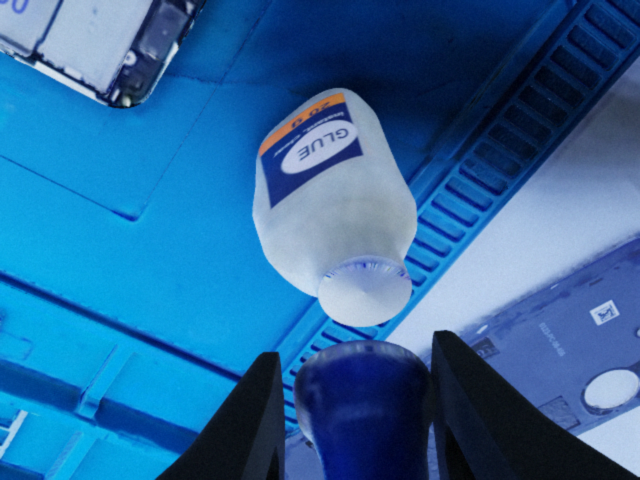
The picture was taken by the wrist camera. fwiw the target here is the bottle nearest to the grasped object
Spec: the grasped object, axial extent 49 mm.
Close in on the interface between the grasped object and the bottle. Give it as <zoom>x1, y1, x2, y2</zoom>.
<zoom>160, 140, 500, 480</zoom>
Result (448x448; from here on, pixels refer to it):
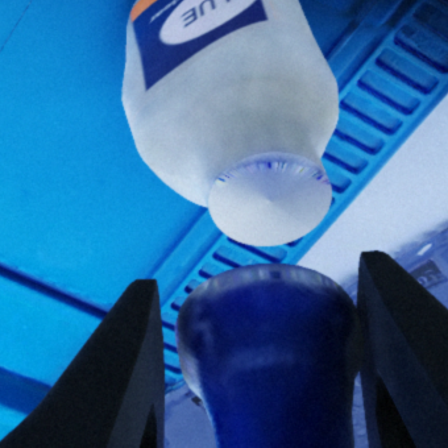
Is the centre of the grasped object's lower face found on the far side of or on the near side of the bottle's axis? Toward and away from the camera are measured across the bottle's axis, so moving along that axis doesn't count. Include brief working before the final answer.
Leading end at [265, 324], bottle at [269, 201]
Gap along the axis ≈ 21.4 mm
Pushed straight on, it lands at [245, 220]
Its miss has a component of 12.9 px to the far side
Scale that way ≈ 5.55 px/mm
Offset = 12.9 / 5.55 = 2.3 mm
So: Far side
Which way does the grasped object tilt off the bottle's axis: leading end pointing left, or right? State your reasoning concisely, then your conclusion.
Leading end at [265, 324]
10 mm back along its center line: [275, 387]
If it were straight, that would be at [277, 385]
The difference has a component of 2.6 px left
At about 8.66 px/mm, that's 2.6 / 8.66 = 0.3 mm
Its rear end leans asin(0.3 / 10) = 2° that way, so its leading end points right
So: Right
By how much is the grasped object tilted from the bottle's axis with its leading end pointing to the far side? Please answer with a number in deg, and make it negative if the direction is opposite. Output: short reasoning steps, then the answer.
Leading end at [265, 324]
10 mm back along its center line: [275, 387]
If it were straight, that would be at [277, 385]
The difference has a component of 1.5 px to the far side
At about 6.02 px/mm, that's 1.5 / 6.02 = 0.2 mm
Its rear end leans asin(0.2 / 10) = 1° that way, so its leading end points to the near side
So: -1
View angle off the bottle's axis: 37°
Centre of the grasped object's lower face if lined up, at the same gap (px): [294, 304]
